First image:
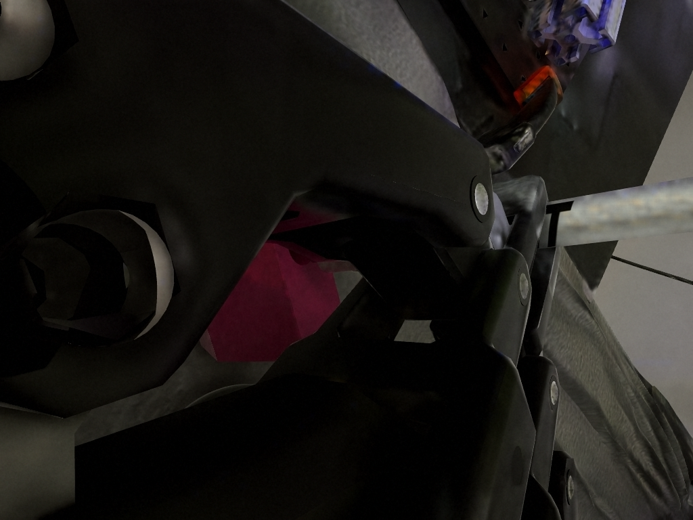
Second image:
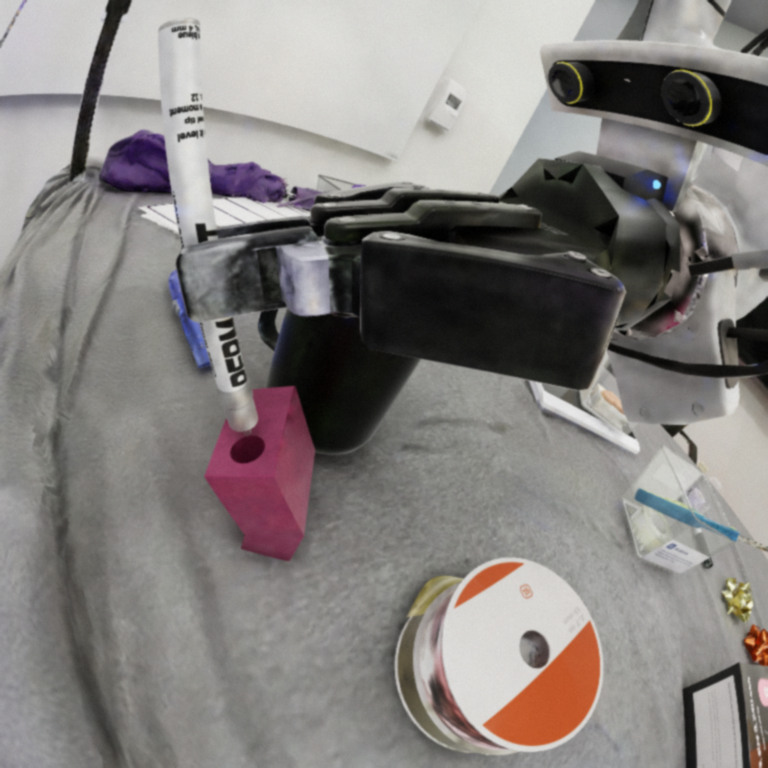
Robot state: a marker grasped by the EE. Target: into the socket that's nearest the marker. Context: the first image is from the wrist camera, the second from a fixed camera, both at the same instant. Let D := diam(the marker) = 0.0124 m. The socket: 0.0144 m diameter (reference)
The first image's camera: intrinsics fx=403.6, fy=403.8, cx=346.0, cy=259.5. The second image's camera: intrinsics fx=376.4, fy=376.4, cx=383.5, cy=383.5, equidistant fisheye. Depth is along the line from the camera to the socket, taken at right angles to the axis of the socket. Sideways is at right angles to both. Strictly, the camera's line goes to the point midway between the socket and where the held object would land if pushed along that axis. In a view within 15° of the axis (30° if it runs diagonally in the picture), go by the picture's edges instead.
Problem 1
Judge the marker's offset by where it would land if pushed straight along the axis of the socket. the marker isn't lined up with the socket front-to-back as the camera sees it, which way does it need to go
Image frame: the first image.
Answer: forward, toward the camera
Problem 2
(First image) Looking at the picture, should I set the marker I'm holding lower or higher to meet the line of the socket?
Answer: higher
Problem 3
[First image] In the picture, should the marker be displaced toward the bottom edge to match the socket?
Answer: No
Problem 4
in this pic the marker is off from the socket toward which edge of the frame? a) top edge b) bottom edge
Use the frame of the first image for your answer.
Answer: b
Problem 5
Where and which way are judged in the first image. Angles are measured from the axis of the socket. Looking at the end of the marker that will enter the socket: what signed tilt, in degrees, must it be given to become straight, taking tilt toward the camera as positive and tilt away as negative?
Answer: 5.4°
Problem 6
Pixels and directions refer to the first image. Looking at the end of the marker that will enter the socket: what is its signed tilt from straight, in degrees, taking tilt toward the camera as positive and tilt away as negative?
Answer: -5.4°
